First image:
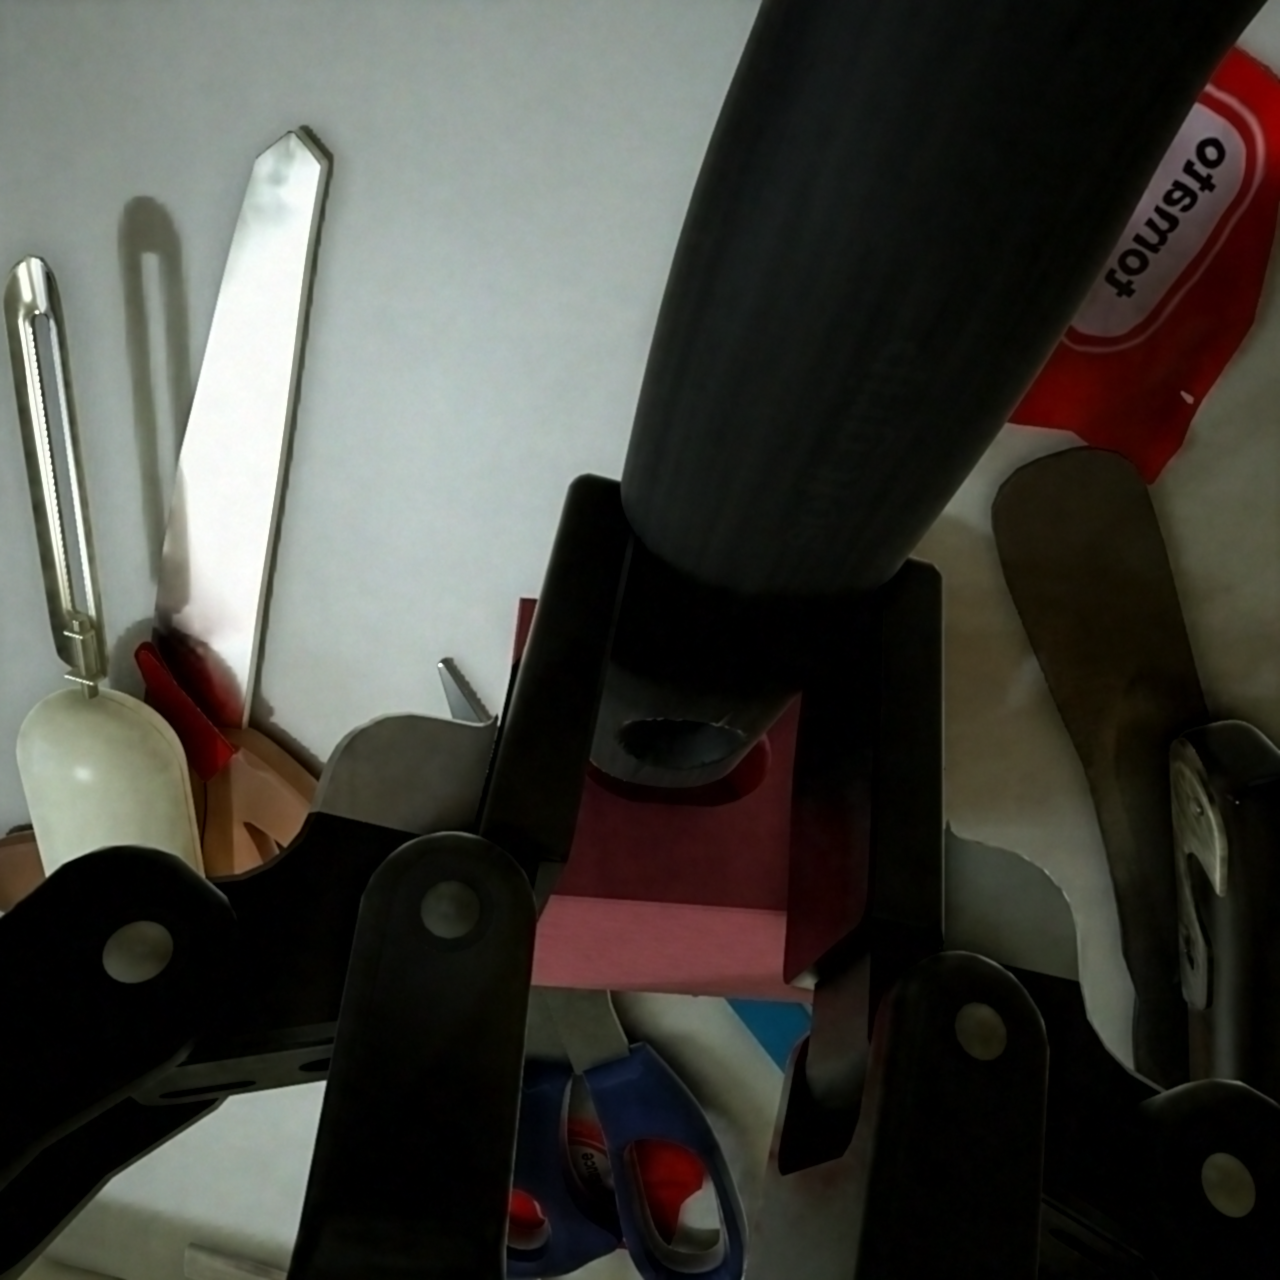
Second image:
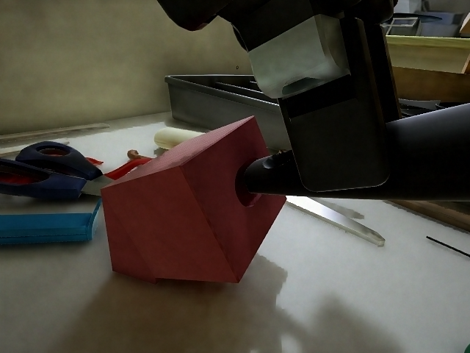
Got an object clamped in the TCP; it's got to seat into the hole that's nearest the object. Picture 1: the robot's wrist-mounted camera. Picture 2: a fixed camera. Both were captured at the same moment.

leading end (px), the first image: [656, 753]
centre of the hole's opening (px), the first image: [674, 748]
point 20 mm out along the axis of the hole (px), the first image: [693, 673]
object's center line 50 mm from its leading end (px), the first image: [767, 505]
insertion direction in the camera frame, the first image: [-0.09, 0.52, 0.85]
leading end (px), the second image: [254, 175]
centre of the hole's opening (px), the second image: [252, 180]
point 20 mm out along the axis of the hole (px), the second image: [300, 171]
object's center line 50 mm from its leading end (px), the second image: [403, 158]
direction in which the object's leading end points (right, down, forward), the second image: [-0.77, 0.09, 0.64]
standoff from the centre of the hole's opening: 0.5 mm
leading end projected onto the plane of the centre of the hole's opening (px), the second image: [253, 175]
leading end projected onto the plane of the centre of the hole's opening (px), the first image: [655, 755]
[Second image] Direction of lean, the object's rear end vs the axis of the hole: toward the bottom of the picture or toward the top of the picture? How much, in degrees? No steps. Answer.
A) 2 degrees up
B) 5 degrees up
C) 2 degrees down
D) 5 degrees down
D
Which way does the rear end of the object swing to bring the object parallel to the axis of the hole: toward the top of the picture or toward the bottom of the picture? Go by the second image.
up
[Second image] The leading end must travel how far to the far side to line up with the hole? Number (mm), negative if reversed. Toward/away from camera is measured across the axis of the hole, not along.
-1.8
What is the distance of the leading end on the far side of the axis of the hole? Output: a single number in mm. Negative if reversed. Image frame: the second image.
1.8
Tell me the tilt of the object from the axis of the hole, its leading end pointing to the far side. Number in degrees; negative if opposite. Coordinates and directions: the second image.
5
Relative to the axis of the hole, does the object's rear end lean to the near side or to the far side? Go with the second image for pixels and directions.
near side
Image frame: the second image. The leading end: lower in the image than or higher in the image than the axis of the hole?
higher
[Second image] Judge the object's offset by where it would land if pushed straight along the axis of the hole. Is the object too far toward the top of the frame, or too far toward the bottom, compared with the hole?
Too far toward the top
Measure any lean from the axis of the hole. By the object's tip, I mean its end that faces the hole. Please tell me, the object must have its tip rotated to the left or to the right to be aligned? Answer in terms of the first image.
To the right.
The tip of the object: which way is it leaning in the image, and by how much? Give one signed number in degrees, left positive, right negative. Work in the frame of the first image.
6°
